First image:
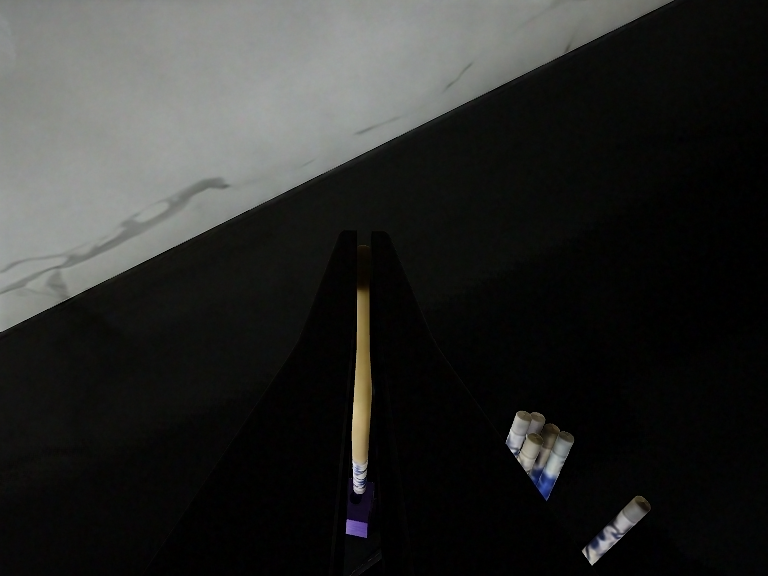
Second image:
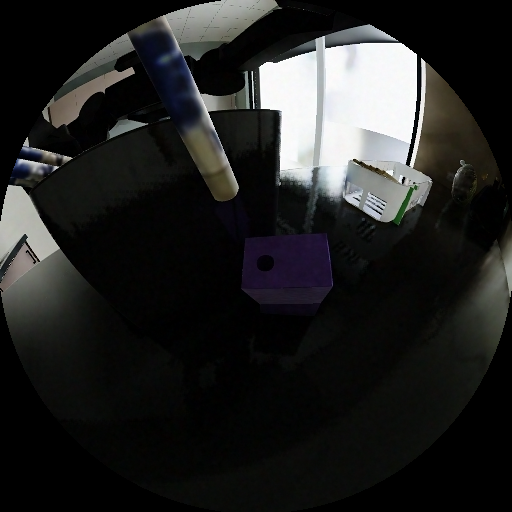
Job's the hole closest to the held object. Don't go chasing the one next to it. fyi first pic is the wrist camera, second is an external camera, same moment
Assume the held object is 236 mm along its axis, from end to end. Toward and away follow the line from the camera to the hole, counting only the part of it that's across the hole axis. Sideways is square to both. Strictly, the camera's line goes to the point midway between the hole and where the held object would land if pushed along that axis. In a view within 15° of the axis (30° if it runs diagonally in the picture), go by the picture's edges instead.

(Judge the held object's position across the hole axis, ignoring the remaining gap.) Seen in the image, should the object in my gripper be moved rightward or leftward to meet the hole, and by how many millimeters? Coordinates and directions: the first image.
Leftward, 3.0 mm
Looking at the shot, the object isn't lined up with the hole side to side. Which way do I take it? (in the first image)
Left
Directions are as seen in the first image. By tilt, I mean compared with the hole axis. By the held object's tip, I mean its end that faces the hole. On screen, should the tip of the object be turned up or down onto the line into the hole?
down
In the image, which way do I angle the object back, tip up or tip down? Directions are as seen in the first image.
Tip down
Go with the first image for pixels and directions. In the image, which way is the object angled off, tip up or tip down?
Tip up
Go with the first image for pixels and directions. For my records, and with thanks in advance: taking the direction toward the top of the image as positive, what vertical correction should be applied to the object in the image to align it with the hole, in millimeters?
+4.9 mm
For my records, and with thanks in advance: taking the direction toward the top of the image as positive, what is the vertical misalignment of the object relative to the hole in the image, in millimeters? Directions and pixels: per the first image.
-4.9 mm
